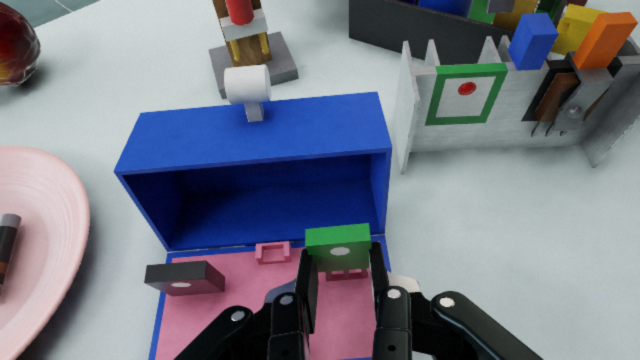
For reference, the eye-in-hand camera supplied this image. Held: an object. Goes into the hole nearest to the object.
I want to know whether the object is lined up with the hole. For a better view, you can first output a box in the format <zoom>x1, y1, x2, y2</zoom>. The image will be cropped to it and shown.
<zoom>310, 210, 410, 310</zoom>
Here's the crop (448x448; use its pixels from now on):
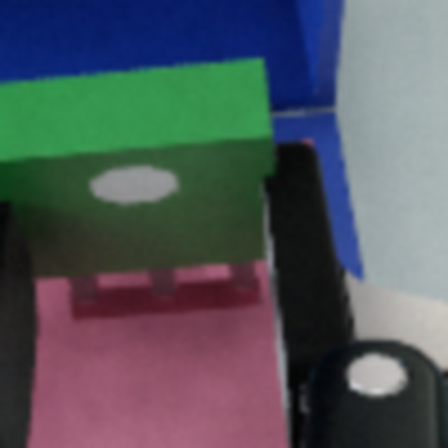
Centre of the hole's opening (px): (165, 298)
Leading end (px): (167, 293)
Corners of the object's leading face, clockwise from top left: (84, 293), (251, 279), (252, 294), (84, 307)
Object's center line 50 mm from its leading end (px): (126, 126)
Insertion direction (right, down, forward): [0.06, 0.56, 0.83]
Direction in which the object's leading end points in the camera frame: [0.15, 0.56, 0.82]
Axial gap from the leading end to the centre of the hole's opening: 1.4 mm
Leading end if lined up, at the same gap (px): (165, 294)
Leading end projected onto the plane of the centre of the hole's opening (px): (167, 297)

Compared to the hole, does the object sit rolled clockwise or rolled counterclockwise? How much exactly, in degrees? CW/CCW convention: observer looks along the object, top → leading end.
Clockwise, 2°

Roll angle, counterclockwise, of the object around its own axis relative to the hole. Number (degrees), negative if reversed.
-2

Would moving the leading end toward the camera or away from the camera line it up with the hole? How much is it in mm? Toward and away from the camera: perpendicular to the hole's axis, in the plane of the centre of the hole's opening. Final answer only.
Toward, 0.1 mm

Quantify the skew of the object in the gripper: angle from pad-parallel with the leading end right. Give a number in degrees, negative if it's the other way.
1
